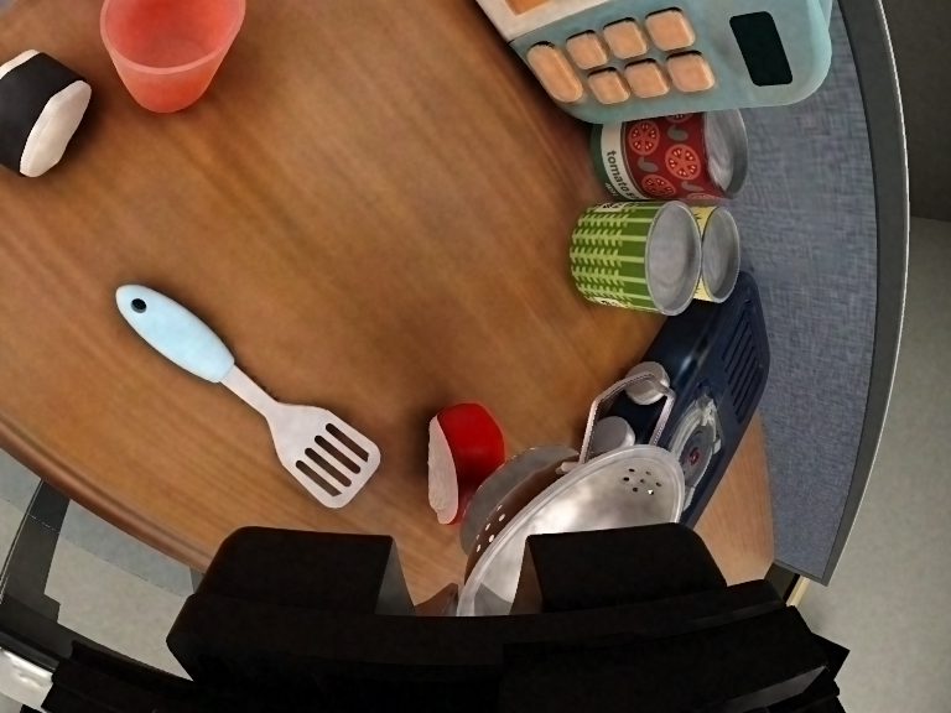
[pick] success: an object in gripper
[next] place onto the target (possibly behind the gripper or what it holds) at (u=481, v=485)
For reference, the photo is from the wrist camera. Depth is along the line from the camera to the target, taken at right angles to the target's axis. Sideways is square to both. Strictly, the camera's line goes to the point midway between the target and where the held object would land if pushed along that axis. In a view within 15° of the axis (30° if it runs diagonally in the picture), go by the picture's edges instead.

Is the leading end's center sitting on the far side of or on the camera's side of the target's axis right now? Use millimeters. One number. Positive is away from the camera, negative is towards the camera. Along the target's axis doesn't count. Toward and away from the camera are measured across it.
+0.2

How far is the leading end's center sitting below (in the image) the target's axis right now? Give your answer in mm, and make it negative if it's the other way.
-2.4

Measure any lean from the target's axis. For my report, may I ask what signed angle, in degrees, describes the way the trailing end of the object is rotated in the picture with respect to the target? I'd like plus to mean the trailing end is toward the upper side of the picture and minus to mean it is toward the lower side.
-10°

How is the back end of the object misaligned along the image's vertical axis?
Tilted down
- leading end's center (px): [527, 509]
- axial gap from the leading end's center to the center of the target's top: 28.4 mm
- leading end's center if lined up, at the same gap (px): [523, 514]
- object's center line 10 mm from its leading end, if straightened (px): [544, 520]
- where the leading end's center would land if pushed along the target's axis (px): [484, 481]
